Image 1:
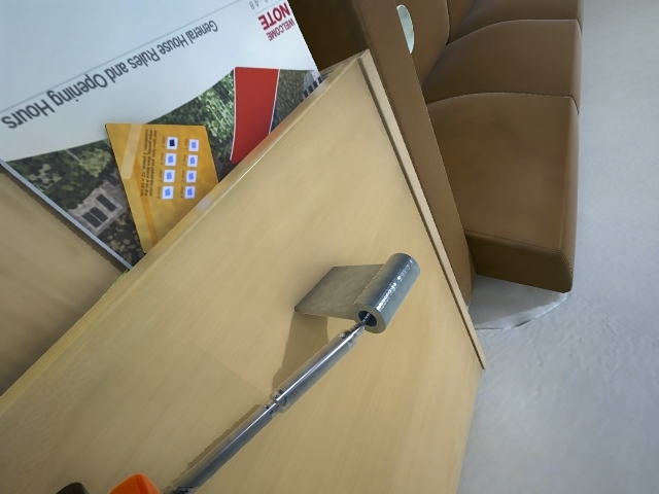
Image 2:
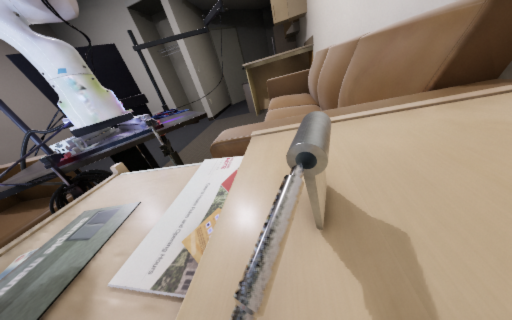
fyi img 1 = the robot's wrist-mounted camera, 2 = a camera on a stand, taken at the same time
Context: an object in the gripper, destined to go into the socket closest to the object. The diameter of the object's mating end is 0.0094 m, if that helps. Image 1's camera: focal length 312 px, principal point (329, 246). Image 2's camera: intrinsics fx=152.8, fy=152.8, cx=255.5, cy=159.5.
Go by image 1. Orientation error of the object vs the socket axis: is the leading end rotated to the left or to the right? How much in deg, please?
right, 10°
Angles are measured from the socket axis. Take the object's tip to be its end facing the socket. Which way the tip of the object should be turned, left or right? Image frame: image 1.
It should be turned to the left.
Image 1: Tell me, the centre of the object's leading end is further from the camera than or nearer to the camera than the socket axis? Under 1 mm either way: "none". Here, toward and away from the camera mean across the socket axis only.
nearer
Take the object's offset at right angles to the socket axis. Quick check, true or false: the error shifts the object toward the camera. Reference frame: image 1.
True
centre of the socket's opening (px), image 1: (367, 318)
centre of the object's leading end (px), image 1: (364, 323)
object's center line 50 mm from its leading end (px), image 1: (289, 392)
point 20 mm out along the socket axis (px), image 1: (348, 346)
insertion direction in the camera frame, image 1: [0.55, -0.52, 0.65]
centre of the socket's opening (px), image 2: (305, 160)
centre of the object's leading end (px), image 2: (300, 163)
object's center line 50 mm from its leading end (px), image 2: (258, 277)
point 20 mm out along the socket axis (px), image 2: (298, 186)
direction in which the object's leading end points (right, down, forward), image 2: [0.43, -0.68, 0.60]
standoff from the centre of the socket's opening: 4.9 mm
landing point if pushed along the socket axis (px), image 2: (302, 157)
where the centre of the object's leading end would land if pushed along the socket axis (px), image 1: (369, 316)
